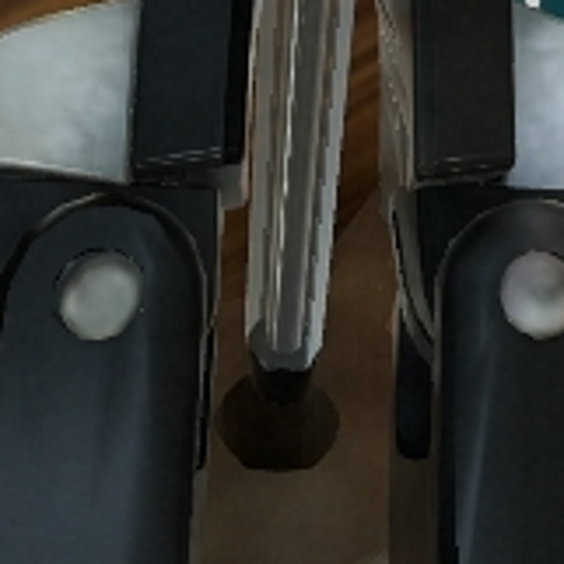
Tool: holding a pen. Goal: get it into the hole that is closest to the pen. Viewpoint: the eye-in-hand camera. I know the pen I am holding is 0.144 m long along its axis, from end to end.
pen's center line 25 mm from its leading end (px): (290, 252)
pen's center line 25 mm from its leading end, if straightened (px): (290, 232)
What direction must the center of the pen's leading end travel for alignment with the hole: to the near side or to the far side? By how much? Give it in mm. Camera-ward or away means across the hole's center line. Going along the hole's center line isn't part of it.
4.0 mm to the near side
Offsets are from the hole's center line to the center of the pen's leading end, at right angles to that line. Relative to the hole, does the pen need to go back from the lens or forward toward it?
Forward toward the lens, 4.0 mm.
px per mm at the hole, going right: 8.4
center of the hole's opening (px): (276, 420)
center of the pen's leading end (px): (280, 386)
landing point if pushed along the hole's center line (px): (279, 392)
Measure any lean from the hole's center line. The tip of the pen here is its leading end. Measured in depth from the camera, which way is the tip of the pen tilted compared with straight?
Away from the camera
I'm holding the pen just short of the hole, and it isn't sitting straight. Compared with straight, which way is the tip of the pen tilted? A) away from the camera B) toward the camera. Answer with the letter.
A
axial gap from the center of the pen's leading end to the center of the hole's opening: 1.1 mm
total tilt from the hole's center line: 7 degrees
